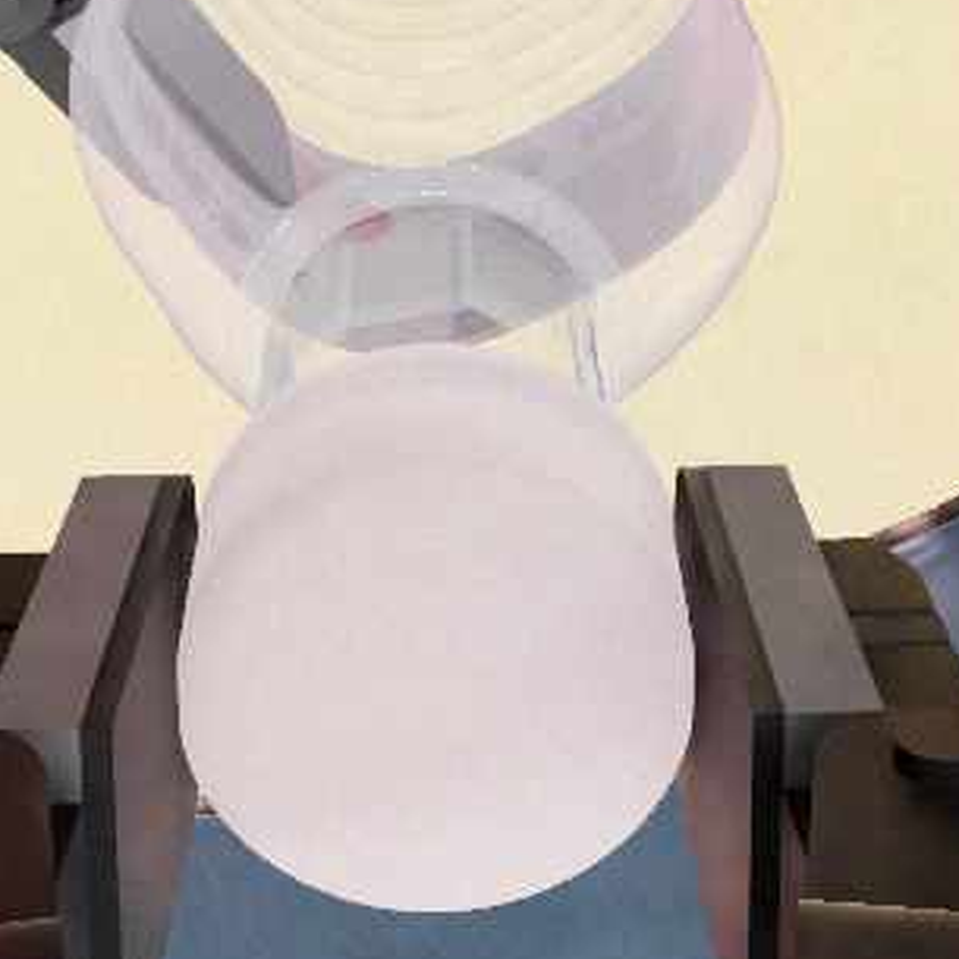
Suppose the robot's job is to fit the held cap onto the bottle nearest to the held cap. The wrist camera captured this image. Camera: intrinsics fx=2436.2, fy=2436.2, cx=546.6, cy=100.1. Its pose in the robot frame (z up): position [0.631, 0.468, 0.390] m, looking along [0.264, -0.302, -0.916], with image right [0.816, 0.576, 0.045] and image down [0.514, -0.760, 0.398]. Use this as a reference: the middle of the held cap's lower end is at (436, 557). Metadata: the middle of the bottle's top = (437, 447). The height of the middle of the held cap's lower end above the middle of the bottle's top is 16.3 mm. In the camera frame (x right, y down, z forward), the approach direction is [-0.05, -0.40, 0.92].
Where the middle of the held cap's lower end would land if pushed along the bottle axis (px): (435, 429)

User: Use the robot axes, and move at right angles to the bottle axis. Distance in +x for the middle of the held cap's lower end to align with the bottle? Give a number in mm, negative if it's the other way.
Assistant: 1.0
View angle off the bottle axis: 32 degrees

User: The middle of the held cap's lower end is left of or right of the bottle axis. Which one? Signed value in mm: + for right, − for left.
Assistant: -0.1

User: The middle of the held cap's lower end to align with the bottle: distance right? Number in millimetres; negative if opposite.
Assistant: 0.1

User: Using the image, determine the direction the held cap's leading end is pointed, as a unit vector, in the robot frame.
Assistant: [0.03, -0.04, -1.00]

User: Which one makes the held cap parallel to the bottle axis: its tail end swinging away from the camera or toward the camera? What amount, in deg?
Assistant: Away, 3 degrees

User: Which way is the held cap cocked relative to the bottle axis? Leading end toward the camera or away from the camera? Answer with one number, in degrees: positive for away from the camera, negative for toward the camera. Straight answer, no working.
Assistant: 3

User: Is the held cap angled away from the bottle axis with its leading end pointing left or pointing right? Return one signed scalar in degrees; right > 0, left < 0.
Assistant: 0
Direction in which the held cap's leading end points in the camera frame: [-0.04, -0.36, 0.93]

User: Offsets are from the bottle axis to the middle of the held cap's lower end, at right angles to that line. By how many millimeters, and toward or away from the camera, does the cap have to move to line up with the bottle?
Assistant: 1.5 mm away from the camera.

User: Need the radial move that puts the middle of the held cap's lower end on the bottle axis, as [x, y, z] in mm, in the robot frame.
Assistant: [1.0, -1.2, 0.0]
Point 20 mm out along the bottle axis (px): (439, 609)
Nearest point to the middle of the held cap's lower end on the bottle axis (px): (438, 576)
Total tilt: 3 degrees
